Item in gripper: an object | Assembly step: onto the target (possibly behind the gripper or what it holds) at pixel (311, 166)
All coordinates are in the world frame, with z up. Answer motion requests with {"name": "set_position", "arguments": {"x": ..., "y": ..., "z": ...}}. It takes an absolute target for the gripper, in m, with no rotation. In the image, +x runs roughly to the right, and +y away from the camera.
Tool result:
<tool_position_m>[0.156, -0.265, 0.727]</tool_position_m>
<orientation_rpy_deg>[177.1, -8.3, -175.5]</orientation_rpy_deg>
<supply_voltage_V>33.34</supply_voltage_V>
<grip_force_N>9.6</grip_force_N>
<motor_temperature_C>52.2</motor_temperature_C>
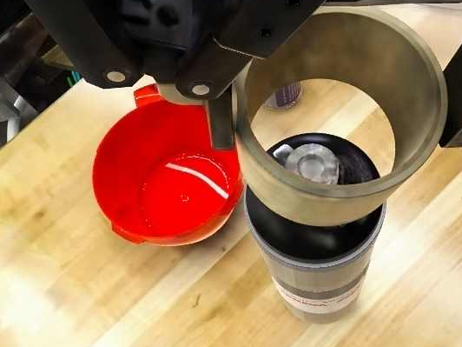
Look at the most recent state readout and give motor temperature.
52.2 C
